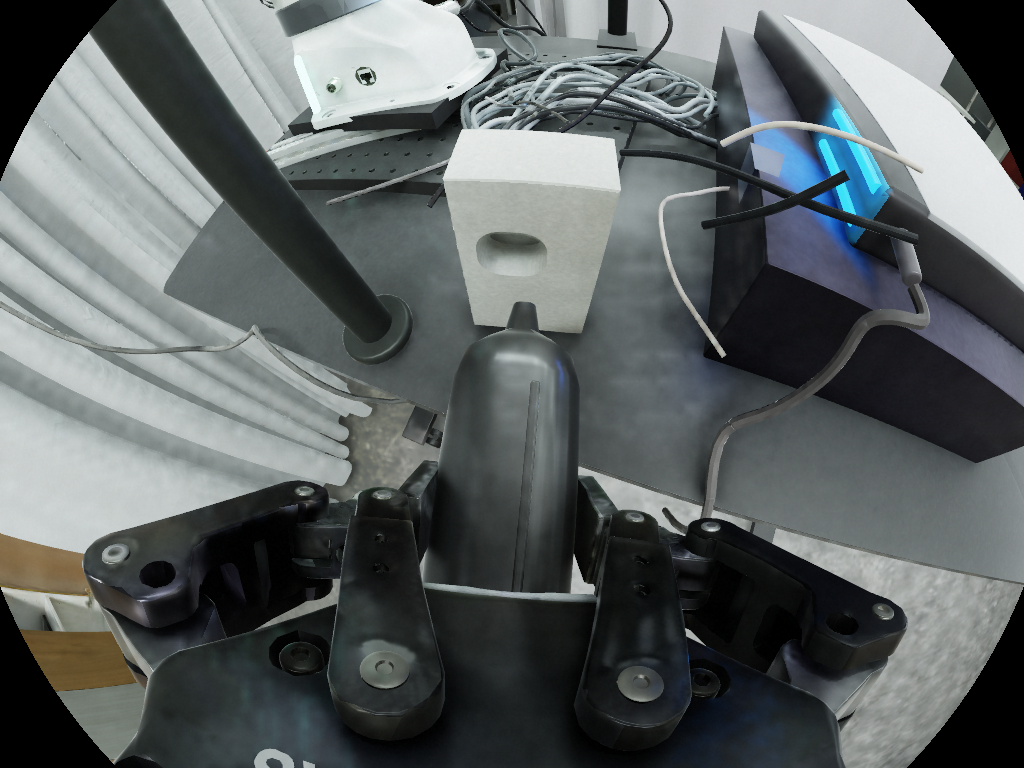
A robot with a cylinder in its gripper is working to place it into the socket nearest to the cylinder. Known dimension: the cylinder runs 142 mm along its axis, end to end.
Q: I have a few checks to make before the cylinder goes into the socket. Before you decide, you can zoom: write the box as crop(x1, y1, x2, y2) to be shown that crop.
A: crop(310, 130, 740, 560)
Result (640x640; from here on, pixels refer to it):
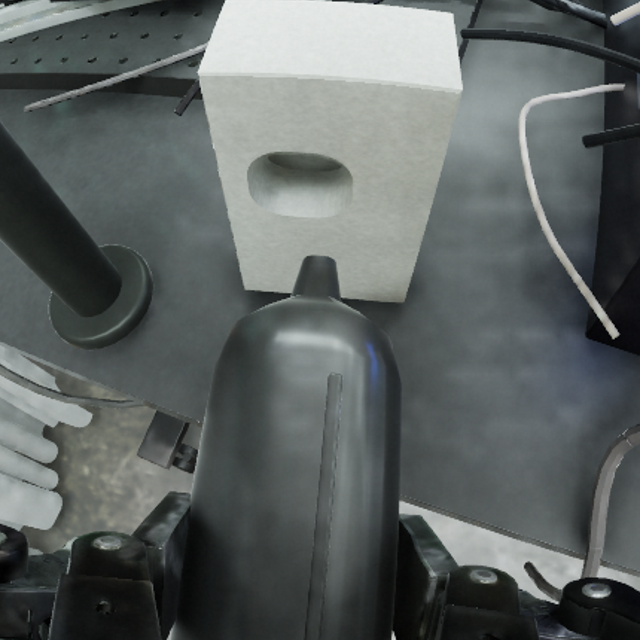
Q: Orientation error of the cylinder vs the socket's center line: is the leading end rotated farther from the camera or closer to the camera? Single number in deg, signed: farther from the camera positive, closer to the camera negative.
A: 3
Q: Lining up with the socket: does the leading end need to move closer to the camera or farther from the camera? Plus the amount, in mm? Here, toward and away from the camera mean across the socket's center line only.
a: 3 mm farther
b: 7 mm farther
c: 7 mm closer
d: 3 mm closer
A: a
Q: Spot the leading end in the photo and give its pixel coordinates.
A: [319, 264]
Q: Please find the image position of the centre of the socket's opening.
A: [299, 186]
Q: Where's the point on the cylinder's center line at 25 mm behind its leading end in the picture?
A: [311, 345]
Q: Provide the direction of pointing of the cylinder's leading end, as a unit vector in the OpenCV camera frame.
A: [0.09, -0.91, 0.39]
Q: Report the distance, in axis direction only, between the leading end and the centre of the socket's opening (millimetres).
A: 29
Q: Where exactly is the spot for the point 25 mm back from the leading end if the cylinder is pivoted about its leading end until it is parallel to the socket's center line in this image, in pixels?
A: [310, 347]
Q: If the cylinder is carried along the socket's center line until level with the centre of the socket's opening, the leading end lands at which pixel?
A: [328, 185]
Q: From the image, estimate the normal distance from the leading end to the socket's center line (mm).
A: 9
